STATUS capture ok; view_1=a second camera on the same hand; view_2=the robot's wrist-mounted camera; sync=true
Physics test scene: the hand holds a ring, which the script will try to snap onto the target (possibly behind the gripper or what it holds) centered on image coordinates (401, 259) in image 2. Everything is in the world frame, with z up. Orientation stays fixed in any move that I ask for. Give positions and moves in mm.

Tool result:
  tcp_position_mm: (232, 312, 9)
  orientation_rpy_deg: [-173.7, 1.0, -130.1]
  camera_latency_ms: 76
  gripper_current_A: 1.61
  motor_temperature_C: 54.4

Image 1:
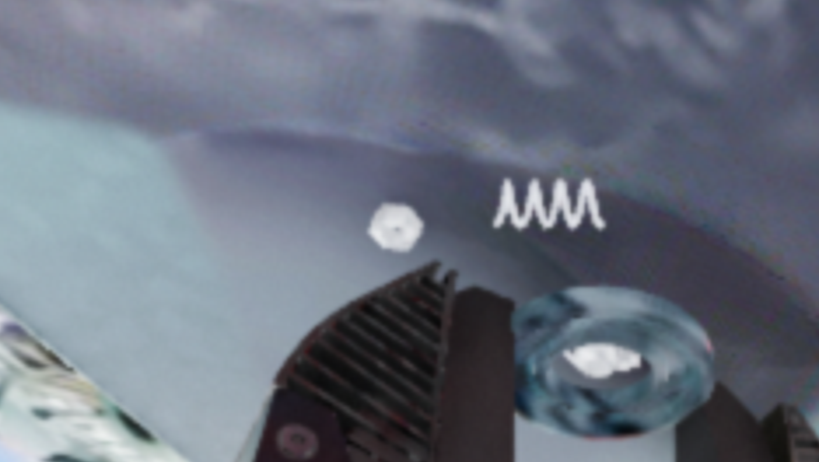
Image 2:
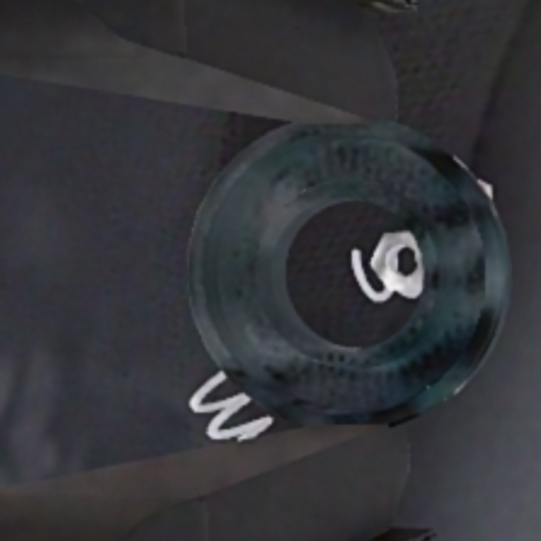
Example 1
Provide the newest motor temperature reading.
54.4 C
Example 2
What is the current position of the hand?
(232, 312, 9)
